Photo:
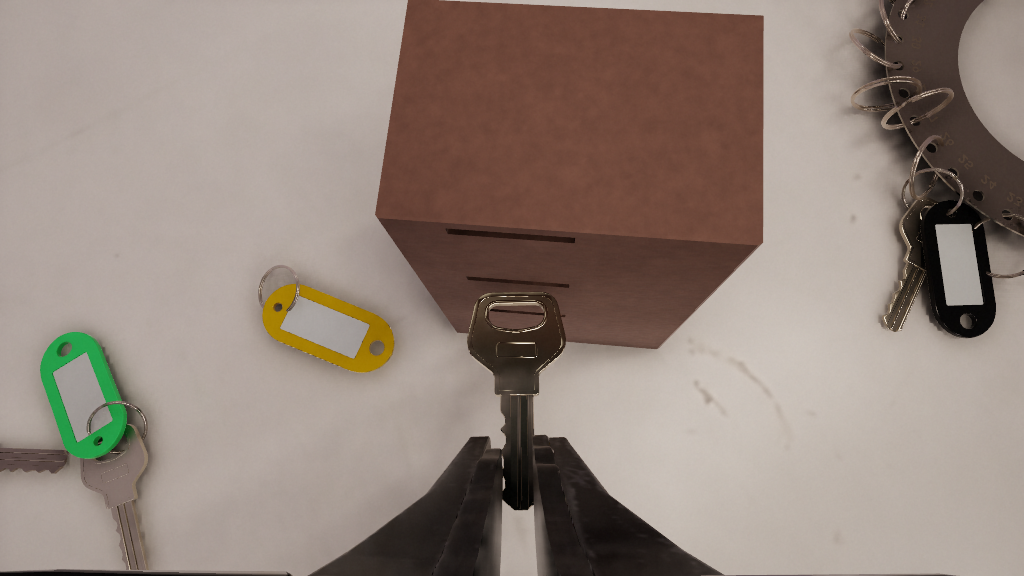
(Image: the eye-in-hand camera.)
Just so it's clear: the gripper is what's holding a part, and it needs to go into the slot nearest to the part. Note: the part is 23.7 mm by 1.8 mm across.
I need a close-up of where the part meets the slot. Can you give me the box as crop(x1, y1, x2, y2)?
crop(340, 150, 750, 560)
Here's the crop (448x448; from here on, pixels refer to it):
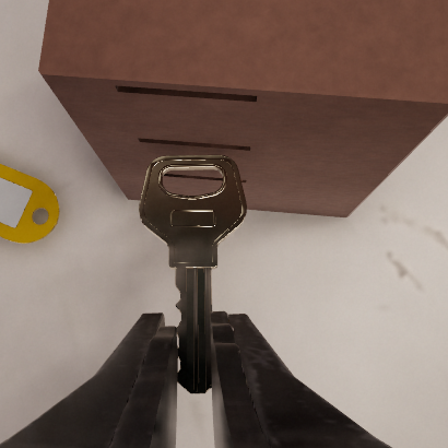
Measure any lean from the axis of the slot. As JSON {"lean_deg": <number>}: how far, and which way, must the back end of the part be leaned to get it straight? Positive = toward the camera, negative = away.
{"lean_deg": -9}
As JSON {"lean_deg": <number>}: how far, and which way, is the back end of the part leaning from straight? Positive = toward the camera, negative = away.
{"lean_deg": 9}
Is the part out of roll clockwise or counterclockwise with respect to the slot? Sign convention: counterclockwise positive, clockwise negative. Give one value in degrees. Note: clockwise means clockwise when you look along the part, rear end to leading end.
-1
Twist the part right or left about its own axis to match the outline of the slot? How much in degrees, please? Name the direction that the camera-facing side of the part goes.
Left, 1°
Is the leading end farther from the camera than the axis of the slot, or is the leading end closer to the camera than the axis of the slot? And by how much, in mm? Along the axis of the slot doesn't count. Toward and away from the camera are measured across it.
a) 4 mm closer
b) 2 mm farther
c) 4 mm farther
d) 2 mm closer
b
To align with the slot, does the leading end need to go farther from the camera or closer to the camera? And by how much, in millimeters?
Closer, 2 mm
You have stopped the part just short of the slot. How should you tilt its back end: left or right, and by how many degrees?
Left, 6°
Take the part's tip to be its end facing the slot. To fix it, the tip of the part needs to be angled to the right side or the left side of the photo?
It needs to be angled to the right side.
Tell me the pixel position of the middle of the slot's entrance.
[194, 144]
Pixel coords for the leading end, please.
[192, 156]
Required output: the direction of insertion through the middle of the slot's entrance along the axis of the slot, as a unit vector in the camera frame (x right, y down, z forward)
[0.09, -0.96, 0.25]
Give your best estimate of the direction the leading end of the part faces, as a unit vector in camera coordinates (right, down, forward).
[-0.01, -0.92, 0.39]
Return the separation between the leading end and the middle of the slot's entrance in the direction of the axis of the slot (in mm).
2 mm
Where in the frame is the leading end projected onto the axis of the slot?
[193, 154]
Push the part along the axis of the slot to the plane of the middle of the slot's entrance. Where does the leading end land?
[193, 146]
